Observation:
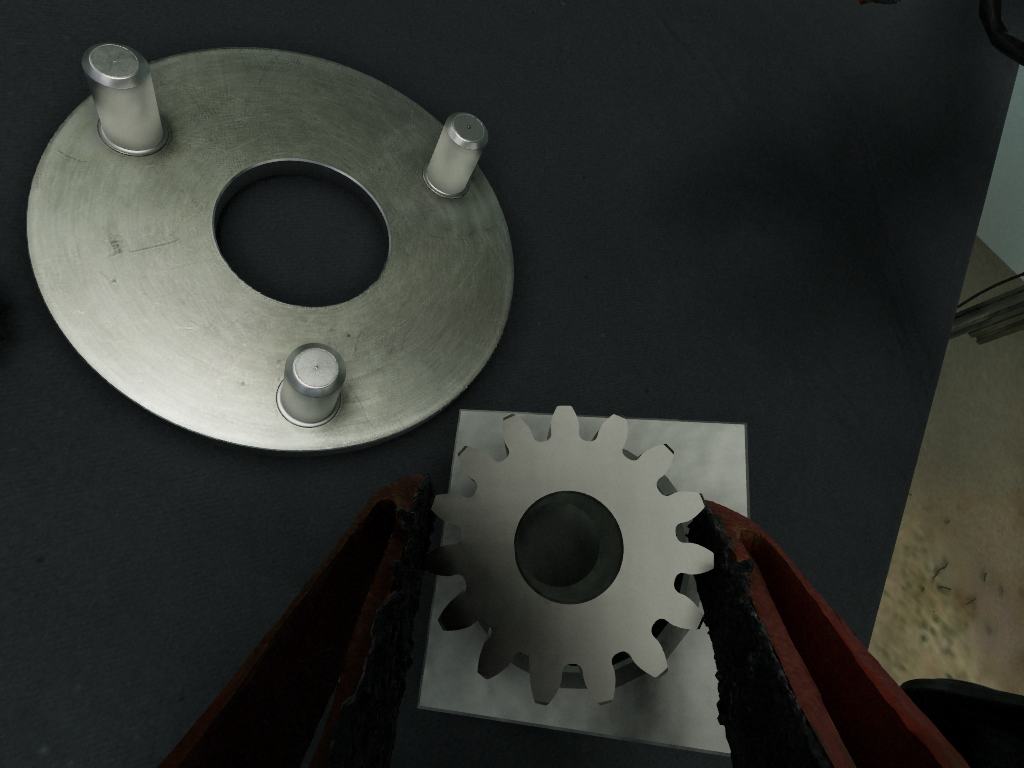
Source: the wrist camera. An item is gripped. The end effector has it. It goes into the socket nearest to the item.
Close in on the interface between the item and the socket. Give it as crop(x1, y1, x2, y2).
crop(400, 398, 770, 768)
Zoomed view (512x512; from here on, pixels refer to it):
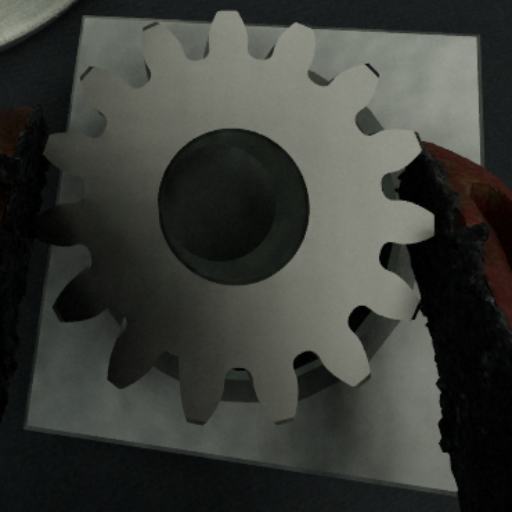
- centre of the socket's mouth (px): [249, 219]
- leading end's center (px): [219, 201]
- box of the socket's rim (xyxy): [108, 76, 401, 380]
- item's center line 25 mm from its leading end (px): [233, 205]
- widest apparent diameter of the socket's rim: 306 px
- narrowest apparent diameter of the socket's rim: 290 px
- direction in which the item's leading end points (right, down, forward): [0.02, 0.25, 0.97]
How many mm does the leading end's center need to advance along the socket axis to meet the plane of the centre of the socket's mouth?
Unclear when looking along the axis: about 10 to 23 mm. A look from the side would help.
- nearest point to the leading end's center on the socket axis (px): [242, 209]
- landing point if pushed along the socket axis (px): [228, 212]
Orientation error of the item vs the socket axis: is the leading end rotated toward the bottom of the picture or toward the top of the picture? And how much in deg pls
up, 6.9°
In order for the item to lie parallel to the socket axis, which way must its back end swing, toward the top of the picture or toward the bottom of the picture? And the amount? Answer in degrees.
up, 6.9°
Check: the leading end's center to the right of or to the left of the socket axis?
left
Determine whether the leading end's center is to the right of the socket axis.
no
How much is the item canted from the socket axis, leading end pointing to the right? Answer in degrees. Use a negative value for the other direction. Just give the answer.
-8.9
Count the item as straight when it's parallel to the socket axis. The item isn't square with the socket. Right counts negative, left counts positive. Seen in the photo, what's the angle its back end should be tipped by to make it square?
8.9°
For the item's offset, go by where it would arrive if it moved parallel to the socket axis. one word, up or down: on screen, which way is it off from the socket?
up
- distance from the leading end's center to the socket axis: 3.3 mm
